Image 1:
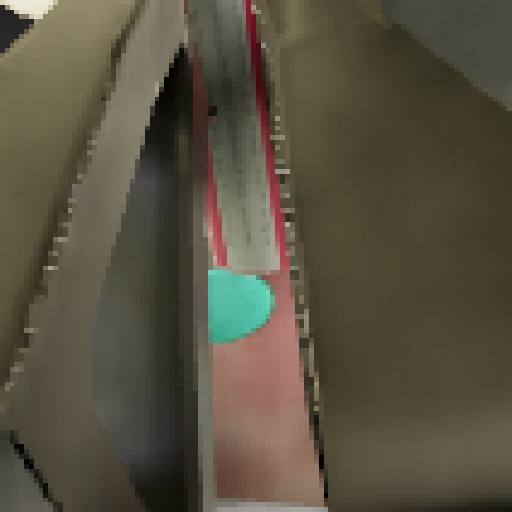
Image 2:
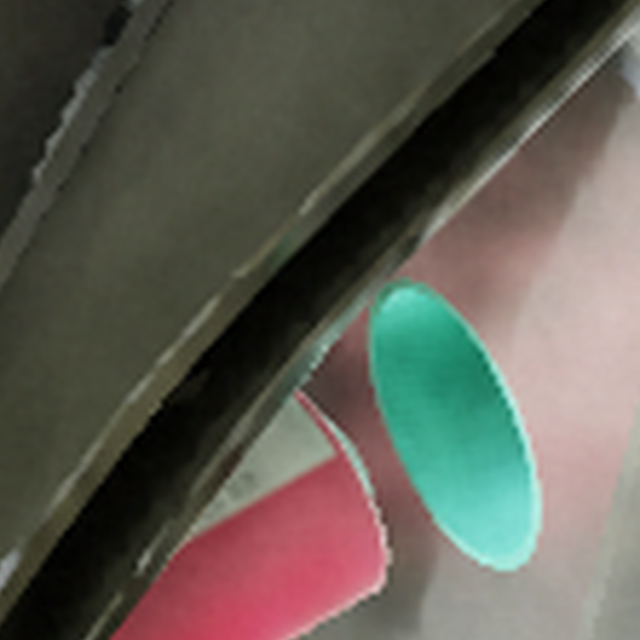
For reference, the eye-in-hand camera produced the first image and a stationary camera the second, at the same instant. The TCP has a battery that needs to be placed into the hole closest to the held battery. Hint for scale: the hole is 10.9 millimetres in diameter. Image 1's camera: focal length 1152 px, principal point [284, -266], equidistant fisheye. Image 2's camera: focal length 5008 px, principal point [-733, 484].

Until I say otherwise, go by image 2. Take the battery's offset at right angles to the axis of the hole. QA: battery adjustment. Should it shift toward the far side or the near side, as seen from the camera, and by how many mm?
Near side, 6.4 mm

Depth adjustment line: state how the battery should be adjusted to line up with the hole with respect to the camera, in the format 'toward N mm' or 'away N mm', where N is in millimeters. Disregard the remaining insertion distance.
toward 6.4 mm

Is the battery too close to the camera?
No.

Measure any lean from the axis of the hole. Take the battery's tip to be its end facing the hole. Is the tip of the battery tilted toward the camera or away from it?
toward

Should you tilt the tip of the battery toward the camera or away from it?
away

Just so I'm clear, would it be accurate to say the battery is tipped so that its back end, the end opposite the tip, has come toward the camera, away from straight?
No

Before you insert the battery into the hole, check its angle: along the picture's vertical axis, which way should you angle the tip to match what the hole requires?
Down
